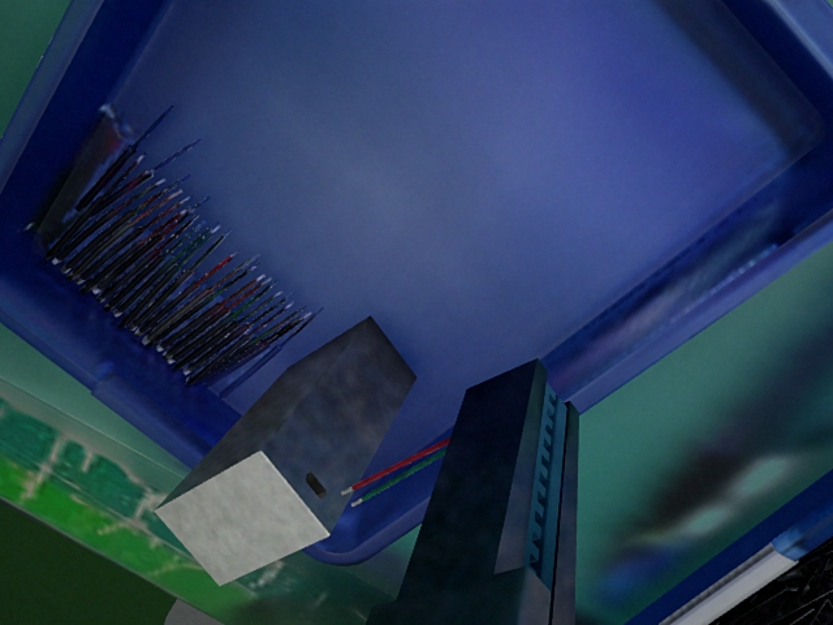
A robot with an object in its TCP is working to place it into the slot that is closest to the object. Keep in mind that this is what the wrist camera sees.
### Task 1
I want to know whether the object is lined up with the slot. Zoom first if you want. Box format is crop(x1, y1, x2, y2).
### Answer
crop(240, 415, 450, 625)
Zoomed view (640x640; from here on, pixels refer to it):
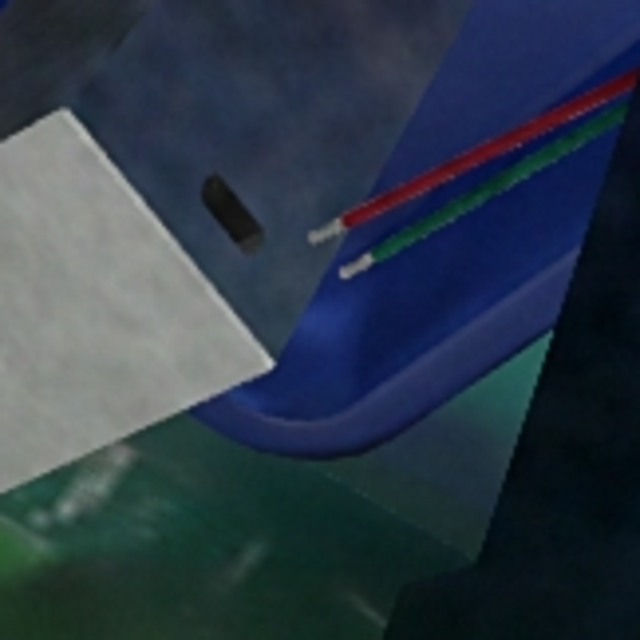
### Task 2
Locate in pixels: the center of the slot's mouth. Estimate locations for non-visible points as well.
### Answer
(232, 215)
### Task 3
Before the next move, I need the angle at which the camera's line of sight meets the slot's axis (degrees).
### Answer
50.3
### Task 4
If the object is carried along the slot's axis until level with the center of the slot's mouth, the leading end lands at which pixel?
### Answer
(248, 294)
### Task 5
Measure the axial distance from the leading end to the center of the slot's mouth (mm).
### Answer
8.0
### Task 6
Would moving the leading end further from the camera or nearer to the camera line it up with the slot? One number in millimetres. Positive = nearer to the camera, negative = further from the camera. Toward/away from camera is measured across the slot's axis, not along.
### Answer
-1.9
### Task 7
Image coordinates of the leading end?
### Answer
(326, 256)
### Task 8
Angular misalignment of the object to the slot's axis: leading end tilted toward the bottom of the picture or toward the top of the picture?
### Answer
down
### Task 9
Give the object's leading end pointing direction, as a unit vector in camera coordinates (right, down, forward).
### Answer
[-0.78, 0.50, 0.37]
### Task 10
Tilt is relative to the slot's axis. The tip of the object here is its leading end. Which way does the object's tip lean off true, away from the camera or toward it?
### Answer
Toward
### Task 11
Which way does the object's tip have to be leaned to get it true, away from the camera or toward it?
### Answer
Away
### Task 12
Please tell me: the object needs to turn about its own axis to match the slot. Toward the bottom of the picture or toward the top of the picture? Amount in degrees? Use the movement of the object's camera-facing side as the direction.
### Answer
3.8° up
